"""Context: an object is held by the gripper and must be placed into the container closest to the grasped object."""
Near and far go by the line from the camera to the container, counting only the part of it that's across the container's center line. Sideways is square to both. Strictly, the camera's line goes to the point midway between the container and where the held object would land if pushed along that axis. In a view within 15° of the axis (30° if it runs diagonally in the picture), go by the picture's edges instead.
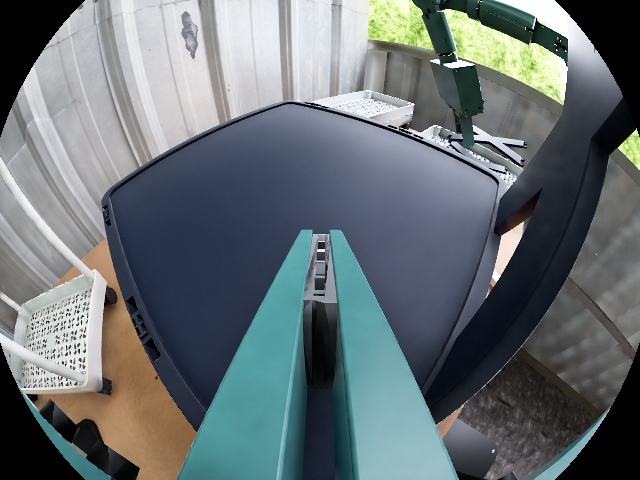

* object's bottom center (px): (490, 141)
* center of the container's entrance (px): (478, 156)
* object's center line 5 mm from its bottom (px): (490, 139)
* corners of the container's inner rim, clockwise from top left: (412, 139), (435, 125), (528, 173), (529, 203)
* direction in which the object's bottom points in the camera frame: [0.19, 0.68, 0.71]
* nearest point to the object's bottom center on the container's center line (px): (484, 139)
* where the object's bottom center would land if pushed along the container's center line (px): (483, 157)

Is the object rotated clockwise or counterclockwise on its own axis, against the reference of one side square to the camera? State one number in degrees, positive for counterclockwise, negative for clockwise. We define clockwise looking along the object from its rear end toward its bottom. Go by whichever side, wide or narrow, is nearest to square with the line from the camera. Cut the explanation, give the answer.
-7

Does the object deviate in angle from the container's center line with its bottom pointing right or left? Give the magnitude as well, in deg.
right, 10°

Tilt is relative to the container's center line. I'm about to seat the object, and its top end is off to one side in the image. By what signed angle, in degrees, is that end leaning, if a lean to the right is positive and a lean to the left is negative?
-10°

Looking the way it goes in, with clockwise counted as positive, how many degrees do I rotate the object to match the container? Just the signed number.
-3

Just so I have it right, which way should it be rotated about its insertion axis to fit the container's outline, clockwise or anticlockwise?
Anticlockwise
